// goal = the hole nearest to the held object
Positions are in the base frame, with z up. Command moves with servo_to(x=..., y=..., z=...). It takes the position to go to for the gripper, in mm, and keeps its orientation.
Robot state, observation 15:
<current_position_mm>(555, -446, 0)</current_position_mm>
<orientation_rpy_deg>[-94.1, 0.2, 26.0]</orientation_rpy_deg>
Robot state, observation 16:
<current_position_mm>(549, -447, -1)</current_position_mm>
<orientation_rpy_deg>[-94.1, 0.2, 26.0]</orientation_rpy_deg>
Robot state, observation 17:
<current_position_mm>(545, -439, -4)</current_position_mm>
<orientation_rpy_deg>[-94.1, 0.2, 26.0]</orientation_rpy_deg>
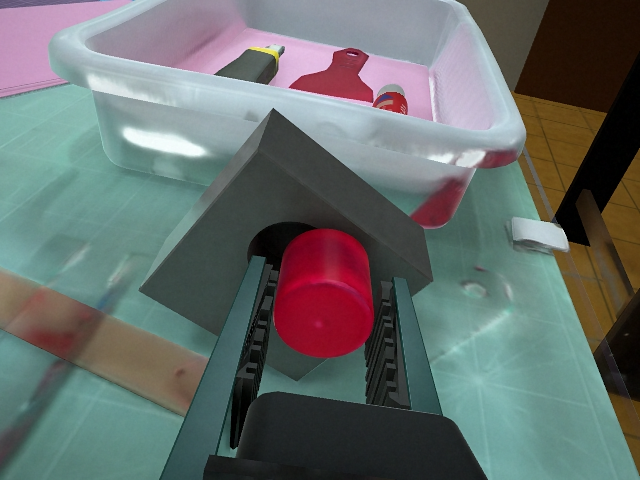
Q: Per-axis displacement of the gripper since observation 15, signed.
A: (-10, 7, -4)
